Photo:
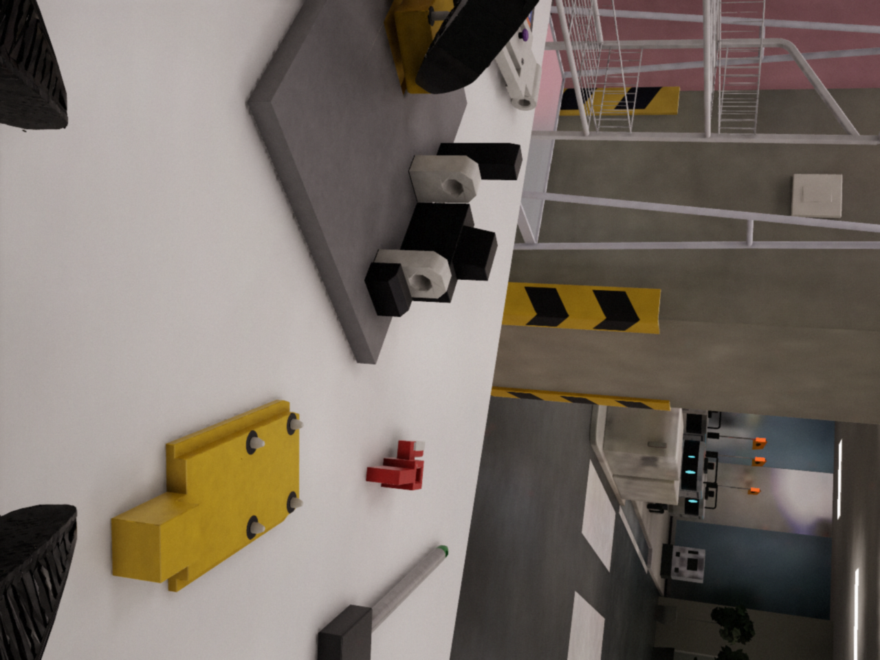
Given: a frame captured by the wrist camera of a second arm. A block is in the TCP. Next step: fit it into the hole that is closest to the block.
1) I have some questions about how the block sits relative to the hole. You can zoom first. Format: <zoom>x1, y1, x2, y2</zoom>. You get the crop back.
<zoom>320, 0, 500, 180</zoom>
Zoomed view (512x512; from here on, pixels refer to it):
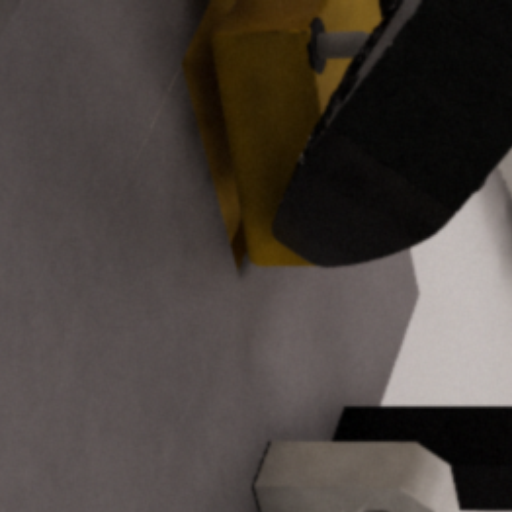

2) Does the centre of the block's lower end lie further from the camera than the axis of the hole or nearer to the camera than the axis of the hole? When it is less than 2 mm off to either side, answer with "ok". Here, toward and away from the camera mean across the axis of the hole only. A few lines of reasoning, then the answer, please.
Leading end at [263, 102], hole at [245, 101]
Gap along the axis ≈ 3.5 mm
Pushed straight in, it lands at [246, 103]
Its miss has a component of 1.0 px further from the camera
Scale that way ≈ 1.74 px/mm
Offset = 1.0 / 1.74 = 0.6 mm
Answer: ok

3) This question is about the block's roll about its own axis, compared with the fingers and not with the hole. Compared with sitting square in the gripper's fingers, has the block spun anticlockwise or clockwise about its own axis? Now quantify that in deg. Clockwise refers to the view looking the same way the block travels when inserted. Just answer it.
clockwise, 9 degrees

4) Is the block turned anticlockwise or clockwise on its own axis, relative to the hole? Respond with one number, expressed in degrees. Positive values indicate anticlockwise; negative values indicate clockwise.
-11

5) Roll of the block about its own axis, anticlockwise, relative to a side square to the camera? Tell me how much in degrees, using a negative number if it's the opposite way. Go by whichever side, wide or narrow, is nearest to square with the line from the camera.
23

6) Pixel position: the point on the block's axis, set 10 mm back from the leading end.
[312, 101]

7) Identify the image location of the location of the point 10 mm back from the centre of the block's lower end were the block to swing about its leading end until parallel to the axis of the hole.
[312, 101]
